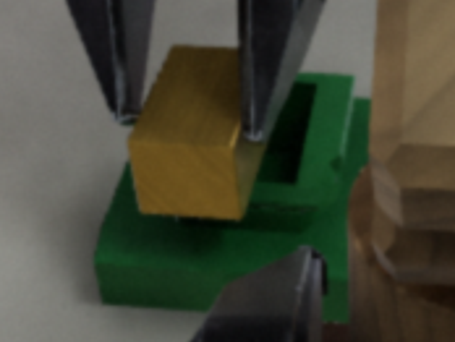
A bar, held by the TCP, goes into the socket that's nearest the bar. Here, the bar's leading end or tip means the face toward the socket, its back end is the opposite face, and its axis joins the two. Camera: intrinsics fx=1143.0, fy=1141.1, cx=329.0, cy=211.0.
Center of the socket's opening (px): [255, 128]
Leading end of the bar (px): [210, 165]
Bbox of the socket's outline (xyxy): [185, 77, 318, 185]
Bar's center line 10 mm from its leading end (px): [203, 114]
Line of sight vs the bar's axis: 52 degrees
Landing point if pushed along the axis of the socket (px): [211, 174]
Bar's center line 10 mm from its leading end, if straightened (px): [204, 114]
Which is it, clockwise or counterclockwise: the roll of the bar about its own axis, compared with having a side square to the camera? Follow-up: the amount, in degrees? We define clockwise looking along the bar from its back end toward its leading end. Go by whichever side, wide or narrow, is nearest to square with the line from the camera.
18 degrees clockwise
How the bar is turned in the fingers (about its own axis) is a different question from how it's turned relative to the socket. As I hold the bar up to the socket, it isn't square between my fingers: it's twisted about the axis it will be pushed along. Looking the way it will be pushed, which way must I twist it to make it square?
Counterclockwise
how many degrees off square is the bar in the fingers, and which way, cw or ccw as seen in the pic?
3° cw
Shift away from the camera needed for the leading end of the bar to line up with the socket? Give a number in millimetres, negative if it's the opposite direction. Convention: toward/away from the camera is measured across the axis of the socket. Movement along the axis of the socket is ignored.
11.1
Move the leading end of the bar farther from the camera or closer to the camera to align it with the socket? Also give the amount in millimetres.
11.1 mm farther
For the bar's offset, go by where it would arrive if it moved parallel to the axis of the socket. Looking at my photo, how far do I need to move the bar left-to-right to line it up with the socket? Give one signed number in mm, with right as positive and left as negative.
+7.7 mm
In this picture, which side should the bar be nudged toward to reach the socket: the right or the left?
It should be nudged toward the right.
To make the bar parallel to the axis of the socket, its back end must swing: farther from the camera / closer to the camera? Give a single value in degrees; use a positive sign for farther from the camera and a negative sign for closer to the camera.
-1
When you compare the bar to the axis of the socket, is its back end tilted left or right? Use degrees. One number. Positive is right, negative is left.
-1
